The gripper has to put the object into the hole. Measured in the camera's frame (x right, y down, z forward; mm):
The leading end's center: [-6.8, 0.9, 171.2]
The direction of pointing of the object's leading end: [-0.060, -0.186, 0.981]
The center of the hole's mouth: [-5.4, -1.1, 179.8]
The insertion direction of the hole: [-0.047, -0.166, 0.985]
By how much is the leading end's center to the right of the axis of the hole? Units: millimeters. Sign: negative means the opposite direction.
-1.8

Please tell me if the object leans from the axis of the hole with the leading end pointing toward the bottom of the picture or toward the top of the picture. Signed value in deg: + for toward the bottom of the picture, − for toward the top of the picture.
-1

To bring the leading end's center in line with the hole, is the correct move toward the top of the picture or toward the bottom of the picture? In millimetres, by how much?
Up, 0.5 mm

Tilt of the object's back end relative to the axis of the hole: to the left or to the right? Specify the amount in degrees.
Right, 1 degree
